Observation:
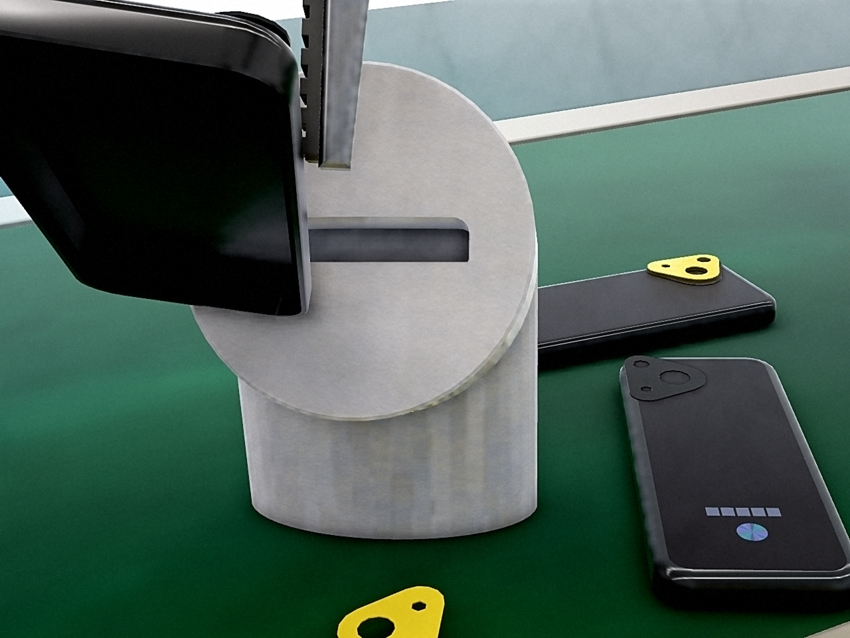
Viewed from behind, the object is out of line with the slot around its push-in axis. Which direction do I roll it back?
Counterclockwise

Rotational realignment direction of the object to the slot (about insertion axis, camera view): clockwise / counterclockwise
counterclockwise

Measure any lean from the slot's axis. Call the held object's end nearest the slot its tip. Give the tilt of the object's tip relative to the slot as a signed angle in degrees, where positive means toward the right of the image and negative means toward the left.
-11°

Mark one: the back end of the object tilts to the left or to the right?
right

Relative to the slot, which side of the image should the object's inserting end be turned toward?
Right

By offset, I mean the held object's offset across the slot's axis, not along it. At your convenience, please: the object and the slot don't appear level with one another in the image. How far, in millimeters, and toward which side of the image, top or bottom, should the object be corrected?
Toward the top, 10.7 mm

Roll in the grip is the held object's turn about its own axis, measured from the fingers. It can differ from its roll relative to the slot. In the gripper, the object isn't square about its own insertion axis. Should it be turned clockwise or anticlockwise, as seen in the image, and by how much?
anticlockwise, 6°

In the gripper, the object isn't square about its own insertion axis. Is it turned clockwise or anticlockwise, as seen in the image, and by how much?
clockwise, 6°

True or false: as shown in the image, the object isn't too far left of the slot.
False

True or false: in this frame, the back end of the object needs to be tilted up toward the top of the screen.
False

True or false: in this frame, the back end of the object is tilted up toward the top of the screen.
True
